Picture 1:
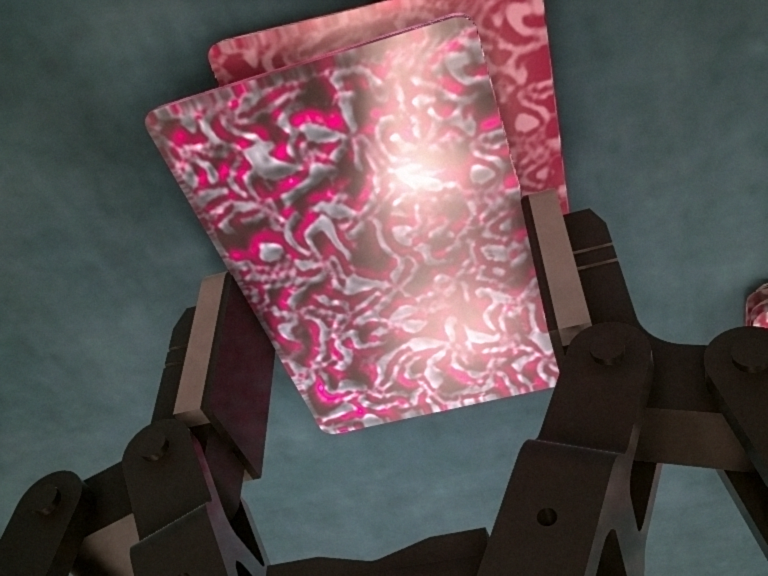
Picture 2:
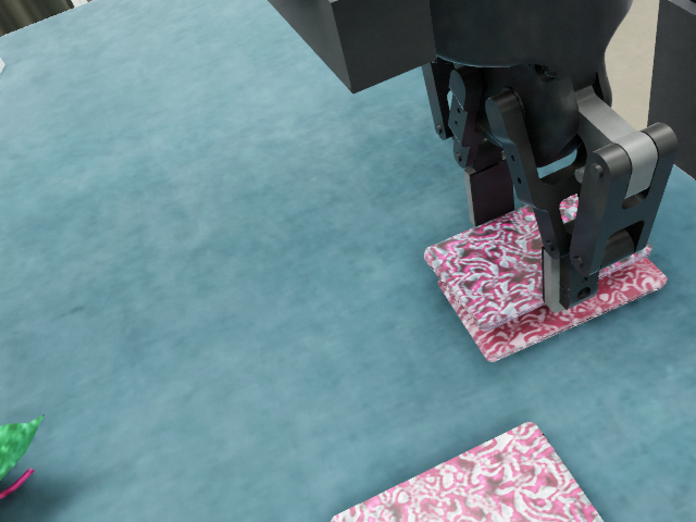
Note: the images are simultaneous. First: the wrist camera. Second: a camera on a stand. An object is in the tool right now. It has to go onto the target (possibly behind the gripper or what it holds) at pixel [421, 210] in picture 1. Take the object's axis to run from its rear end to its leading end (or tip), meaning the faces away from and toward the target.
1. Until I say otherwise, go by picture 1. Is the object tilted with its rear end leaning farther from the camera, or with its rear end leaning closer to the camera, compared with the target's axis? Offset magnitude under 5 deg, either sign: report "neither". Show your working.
If it were straight, the object would be seen about 42° from end-on
It's seen about 39° from end-on
Its rear end leans 42 - 39 = 3° closer to the camera, so its leading end points farther from the camera
Answer: neither
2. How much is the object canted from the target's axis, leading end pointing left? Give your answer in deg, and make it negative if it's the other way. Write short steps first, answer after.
Leading end at (386, 259)
10 mm back along its center line: (386, 293)
If it were straight, that would be at (387, 295)
The difference has a component of 0.7 px left
At about 5.28 px/mm, that's 0.7 / 5.28 = 0.1 mm
Its rear end leans asin(0.1 / 10) = 1° that way, so its leading end points right
Answer: -1
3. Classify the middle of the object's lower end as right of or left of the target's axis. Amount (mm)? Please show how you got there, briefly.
Leading end at (386, 259), target at (421, 210)
Gap along the axis ≈ 9.8 mm
Pushed straight on, it lands at (384, 227)
Its miss has a component of 38.0 px left
Scale that way ≈ 4.89 px/mm
Offset = 38.0 / 4.89 = 7.8 mm
Answer: left, 7.8 mm
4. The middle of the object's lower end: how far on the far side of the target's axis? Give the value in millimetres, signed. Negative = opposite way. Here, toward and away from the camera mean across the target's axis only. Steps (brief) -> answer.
Picture 1: leading end at (386, 259), target at (421, 210)
Picture 2: leading end at (532, 254), target at (547, 277)
Let g be the gap along the axis, d the offset away from picture 1's camera, and s the offset to the right in picture 1
s ≈ -7.8 mm
In picture 1 it looks 9.1 mm out along the axis: 0.63 g + 0.77 d + 0.03 s = 9.1
In picture 2 it looks 11.0 mm out along the axis: 0.66 g - 0.24 d - 0.71 s = 11.0
Solving: g = 9.8 mm, d = 4.1 mm
Answer: 4.1
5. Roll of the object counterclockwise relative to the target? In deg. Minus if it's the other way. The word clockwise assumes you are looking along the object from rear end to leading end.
4
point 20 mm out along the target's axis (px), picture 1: (427, 278)
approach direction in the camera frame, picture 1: [-0.02, -0.70, 0.72]
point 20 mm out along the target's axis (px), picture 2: (546, 248)
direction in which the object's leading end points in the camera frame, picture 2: [0.18, 0.70, 0.69]
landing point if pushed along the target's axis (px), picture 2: (533, 268)
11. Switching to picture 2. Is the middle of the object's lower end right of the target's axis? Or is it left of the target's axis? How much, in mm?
left, 6.2 mm
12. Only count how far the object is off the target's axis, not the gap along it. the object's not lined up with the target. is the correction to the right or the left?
to the right
